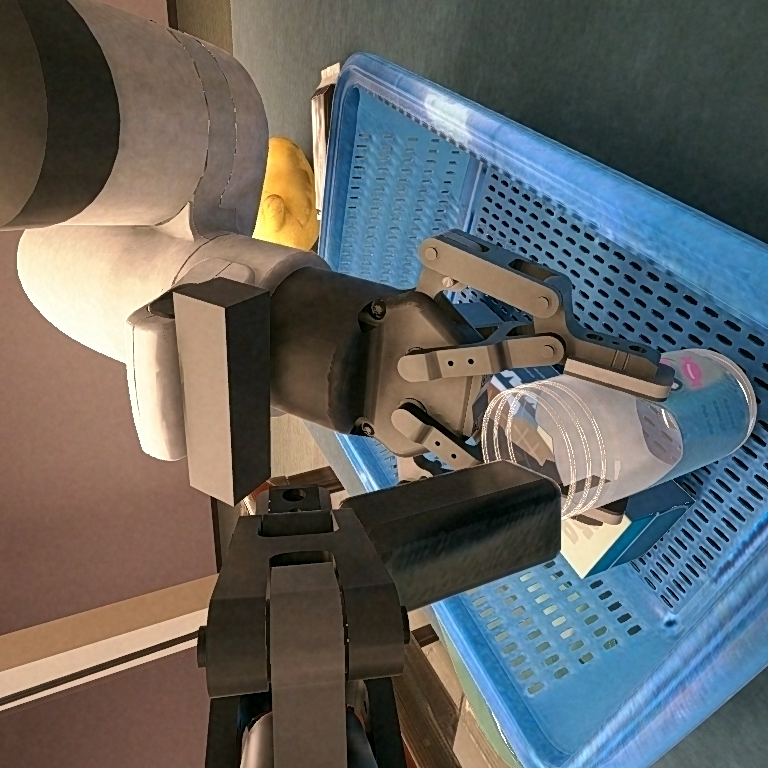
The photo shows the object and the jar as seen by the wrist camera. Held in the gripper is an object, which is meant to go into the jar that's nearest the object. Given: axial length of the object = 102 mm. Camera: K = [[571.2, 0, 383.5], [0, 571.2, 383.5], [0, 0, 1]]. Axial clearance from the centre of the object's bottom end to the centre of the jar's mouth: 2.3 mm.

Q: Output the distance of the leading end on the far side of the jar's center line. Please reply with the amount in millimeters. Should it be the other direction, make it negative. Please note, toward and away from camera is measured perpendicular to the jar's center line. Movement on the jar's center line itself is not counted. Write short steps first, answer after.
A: Leading end at (534, 504), jar at (522, 456)
Gap along the axis ≈ 2.3 mm
Pushed straight in, it lands at (539, 503)
Its miss has a component of 1.5 px toward the camera
Scale that way ≈ 1.64 px/mm
Offset = 1.5 / 1.64 = 0.9 mm
So: -0.9
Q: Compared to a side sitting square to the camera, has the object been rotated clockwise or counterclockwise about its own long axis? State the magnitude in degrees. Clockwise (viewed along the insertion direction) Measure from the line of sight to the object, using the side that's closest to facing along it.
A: Clockwise, 30°
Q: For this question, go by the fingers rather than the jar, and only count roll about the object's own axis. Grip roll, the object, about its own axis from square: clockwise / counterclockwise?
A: Counterclockwise
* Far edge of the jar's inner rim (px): (488, 468)
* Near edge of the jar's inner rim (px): (563, 442)
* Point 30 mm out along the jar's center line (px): (455, 473)
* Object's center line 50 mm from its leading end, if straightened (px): (416, 540)
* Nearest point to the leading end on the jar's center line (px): (517, 457)
